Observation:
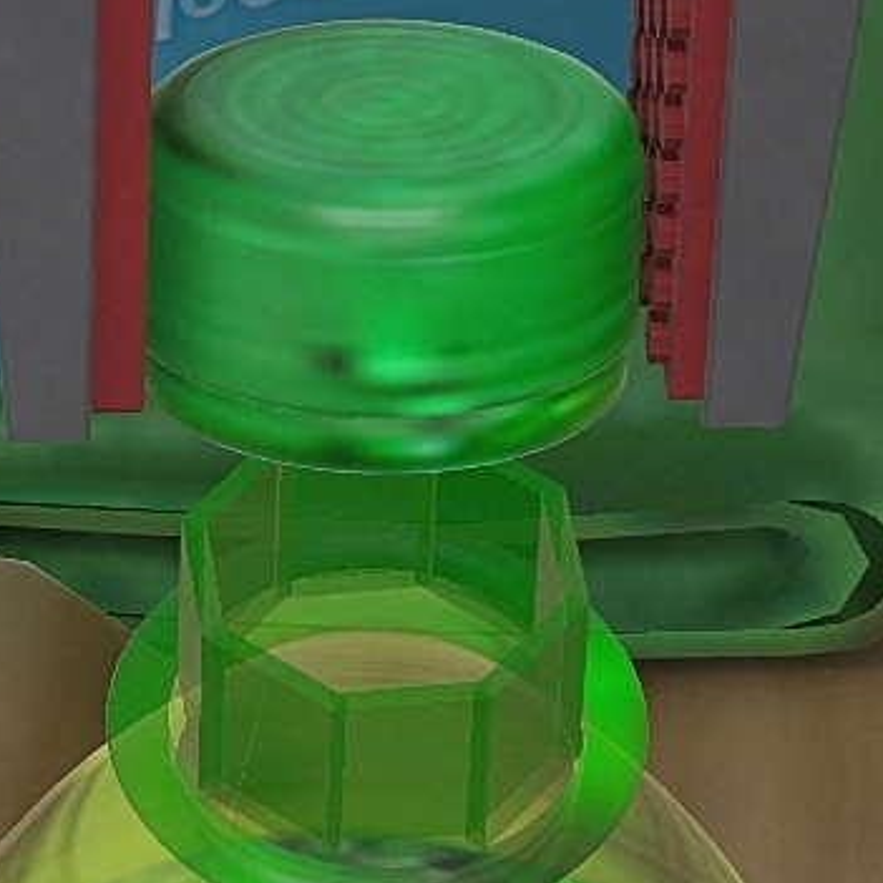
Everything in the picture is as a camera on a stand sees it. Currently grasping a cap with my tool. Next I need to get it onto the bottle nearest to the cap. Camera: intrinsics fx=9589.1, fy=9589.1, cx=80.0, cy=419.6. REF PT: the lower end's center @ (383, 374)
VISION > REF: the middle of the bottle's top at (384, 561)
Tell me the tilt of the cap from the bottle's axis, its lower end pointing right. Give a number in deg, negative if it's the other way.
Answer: 1.9
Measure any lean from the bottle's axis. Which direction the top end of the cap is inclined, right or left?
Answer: It is inclined to the left.
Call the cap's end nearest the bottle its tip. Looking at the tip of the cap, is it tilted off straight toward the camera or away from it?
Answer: Toward
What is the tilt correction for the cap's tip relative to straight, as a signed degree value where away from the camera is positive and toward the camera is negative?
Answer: +21.3°
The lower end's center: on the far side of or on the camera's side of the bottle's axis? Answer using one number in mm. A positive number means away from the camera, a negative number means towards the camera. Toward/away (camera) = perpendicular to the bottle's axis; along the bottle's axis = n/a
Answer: 2
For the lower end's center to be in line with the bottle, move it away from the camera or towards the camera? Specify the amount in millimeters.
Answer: 2 mm towards
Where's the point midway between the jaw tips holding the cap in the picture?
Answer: (386, 266)
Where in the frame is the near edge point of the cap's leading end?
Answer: (374, 476)
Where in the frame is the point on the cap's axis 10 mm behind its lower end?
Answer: (384, 215)
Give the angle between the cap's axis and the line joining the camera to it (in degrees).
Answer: 65.7
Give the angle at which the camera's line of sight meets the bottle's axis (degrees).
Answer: 43.2
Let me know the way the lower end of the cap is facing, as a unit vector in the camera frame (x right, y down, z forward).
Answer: [0.00, 0.91, 0.42]
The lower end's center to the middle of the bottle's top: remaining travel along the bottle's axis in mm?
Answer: 13 mm
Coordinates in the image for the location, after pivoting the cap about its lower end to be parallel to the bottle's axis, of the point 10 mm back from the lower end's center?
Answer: (388, 251)
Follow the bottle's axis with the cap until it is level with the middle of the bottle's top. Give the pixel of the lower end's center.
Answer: (375, 534)
